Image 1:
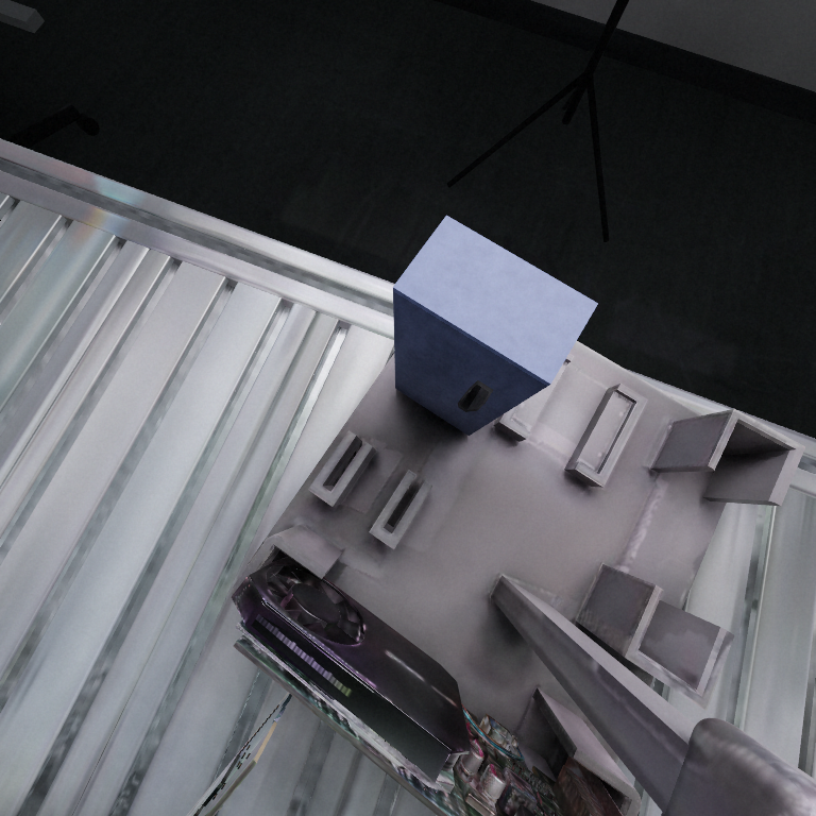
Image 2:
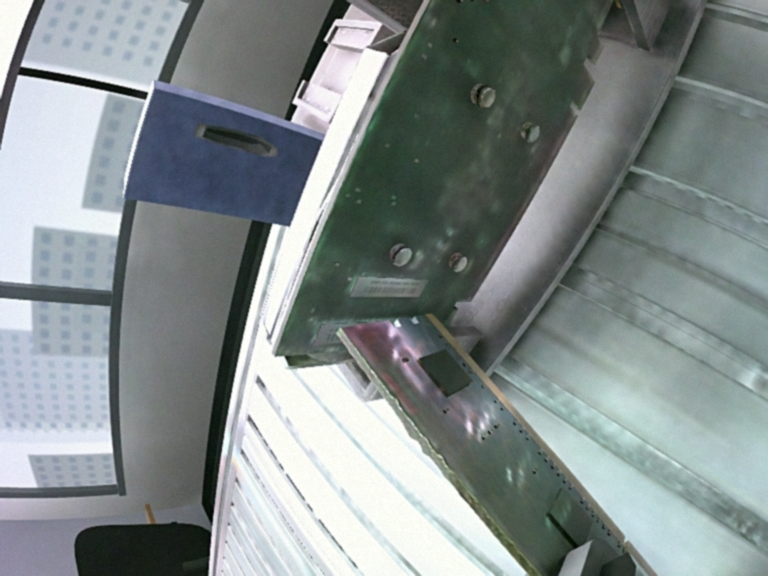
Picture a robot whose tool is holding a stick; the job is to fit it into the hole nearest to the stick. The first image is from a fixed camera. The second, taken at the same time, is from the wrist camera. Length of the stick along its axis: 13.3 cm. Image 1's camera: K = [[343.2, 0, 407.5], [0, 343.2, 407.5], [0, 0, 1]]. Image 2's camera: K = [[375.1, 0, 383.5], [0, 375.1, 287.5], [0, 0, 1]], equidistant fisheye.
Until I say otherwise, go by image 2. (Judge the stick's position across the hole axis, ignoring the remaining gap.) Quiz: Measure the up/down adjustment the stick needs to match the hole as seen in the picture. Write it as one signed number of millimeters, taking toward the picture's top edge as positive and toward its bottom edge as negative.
-2.3 mm
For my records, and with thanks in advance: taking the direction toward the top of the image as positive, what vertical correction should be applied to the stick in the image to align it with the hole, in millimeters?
-2.3 mm
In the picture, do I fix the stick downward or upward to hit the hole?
Fix it downward in the picture.
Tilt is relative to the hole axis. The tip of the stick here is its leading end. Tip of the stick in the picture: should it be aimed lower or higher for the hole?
lower
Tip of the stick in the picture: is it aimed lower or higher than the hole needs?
higher
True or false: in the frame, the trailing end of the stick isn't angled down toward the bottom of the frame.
False
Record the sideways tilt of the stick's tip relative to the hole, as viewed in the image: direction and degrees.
Left, 3.9°
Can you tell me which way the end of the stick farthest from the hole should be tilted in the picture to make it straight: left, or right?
Left
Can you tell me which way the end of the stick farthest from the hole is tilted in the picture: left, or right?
Right
